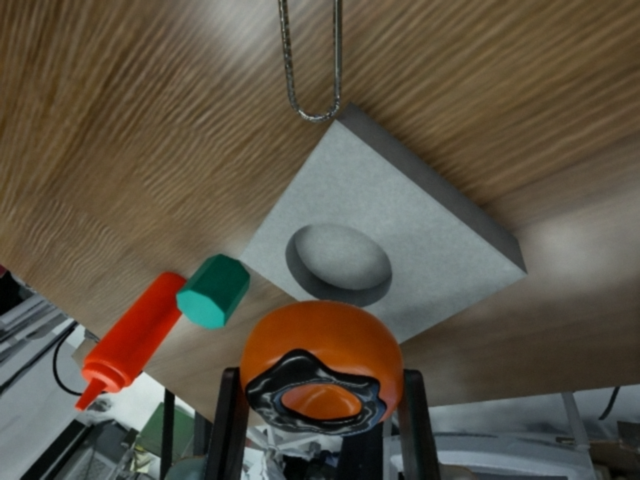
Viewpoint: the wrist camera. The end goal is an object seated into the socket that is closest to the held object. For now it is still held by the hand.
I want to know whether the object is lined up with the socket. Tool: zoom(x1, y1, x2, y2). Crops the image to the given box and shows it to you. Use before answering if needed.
zoom(160, 100, 540, 480)
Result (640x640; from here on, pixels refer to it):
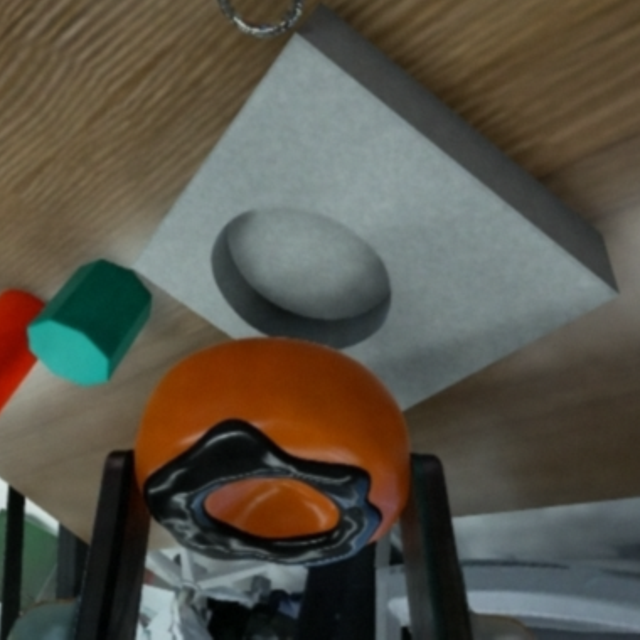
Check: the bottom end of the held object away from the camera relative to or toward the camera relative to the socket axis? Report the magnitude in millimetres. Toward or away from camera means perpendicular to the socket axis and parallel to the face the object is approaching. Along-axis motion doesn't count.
Toward, 13.0 mm
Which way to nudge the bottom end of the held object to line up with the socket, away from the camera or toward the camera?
Away
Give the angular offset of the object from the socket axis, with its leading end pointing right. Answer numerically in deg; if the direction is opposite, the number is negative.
-15
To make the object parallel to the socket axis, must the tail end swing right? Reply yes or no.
No
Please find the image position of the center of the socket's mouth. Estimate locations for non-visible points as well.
(297, 284)
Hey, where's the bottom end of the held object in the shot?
(275, 409)
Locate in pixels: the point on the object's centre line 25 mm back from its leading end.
(272, 513)
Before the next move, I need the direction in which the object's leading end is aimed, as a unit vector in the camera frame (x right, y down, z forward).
[0.03, -0.61, 0.79]
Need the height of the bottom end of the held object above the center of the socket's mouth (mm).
56.9 mm
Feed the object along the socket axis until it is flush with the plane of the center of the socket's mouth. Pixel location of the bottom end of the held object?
(325, 263)
